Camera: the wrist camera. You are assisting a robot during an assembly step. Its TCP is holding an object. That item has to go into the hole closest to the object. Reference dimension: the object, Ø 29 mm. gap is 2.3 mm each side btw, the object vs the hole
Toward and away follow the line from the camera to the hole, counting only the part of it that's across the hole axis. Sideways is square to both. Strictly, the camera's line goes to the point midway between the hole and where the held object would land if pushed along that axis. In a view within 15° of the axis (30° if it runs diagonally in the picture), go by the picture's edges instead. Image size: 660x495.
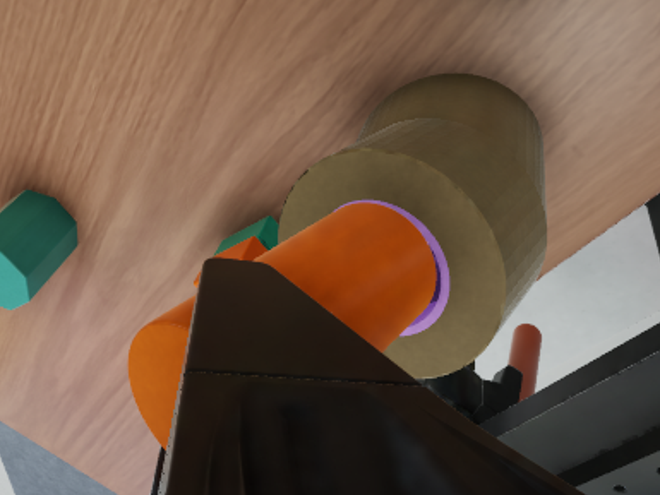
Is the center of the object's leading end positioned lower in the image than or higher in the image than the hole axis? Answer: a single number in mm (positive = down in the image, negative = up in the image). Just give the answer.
-1.6
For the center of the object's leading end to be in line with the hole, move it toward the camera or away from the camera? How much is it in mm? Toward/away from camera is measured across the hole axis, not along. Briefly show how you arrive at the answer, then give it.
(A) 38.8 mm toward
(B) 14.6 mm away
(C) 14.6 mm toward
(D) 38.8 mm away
Leading end at (374,263), hole at (378,269)
Gap along the axis ≈ 18.9 mm
Pushed straight in, it lands at (411,234)
Its miss has a component of 48.7 px toward the camera
Scale that way ≈ 3.33 px/mm
Offset = 48.7 / 3.33 = 14.6 mm
=> B
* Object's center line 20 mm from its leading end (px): (326,301)
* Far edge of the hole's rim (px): (339,300)
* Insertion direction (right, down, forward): [0.61, -0.35, 0.71]
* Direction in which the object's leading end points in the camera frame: [0.62, -0.34, 0.71]
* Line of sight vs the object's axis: 36°
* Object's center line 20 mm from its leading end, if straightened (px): (327,302)
